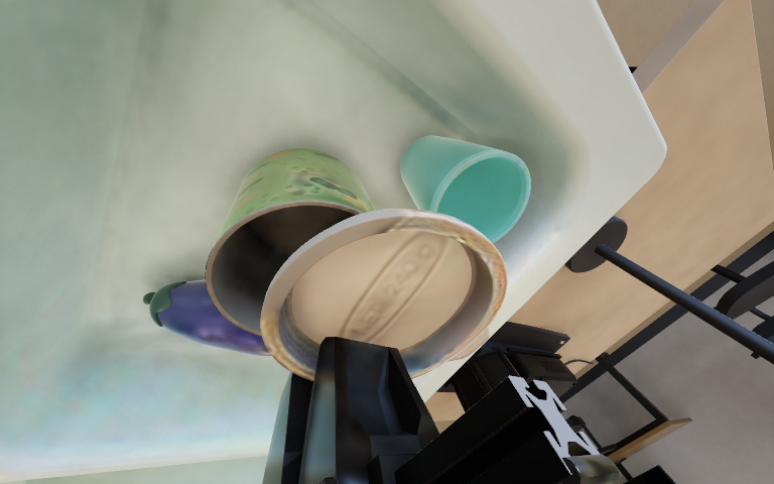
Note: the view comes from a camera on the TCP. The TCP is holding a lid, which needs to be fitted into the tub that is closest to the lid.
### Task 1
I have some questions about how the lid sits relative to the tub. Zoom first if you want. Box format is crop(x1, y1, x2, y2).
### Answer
crop(60, 0, 520, 460)
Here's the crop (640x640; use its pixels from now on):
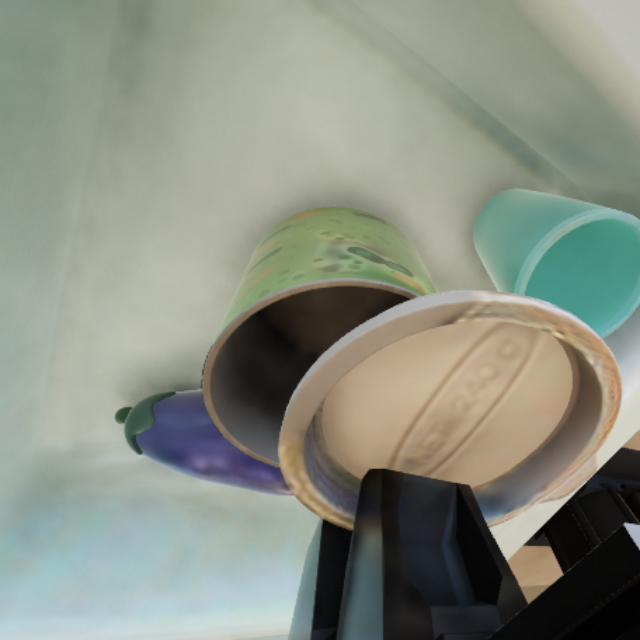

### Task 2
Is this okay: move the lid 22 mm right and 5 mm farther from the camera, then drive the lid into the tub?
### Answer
No. That move goes the wrong way. Tilt the lid's rear end 5° right, pivoting on its leading end. Shift the lid 22 mm left and 5 mm farther from the camera. Then slide it straight in.
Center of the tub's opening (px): (350, 393)
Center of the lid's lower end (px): (453, 411)
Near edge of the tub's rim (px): (316, 287)
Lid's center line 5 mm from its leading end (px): (457, 430)
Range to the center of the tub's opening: 9.3 cm
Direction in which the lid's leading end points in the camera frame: [-0.19, -0.56, 0.80]
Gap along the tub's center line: 19 mm
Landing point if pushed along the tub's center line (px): (432, 358)
